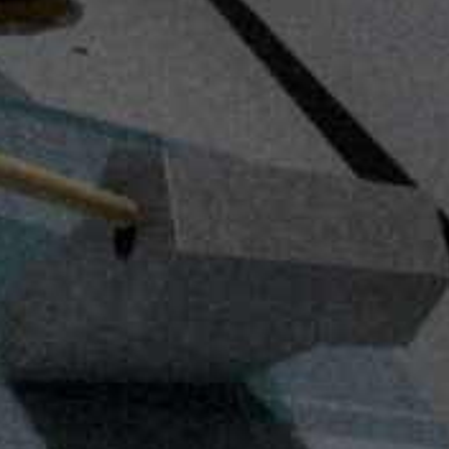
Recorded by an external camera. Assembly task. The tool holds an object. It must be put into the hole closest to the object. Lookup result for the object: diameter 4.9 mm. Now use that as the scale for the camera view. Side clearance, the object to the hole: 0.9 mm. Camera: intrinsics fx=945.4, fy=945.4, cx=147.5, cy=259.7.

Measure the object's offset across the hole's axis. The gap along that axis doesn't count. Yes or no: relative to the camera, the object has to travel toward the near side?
No
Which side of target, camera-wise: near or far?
Near.
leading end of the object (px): (129, 215)
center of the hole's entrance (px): (124, 237)
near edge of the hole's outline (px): (134, 238)
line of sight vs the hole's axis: 61°
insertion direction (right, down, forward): [0.86, 0.07, 0.50]
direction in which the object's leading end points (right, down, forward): [0.81, 0.26, 0.53]
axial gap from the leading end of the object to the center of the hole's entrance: 0.0004 m
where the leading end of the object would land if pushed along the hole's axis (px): (132, 216)
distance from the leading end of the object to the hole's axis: 0.0042 m
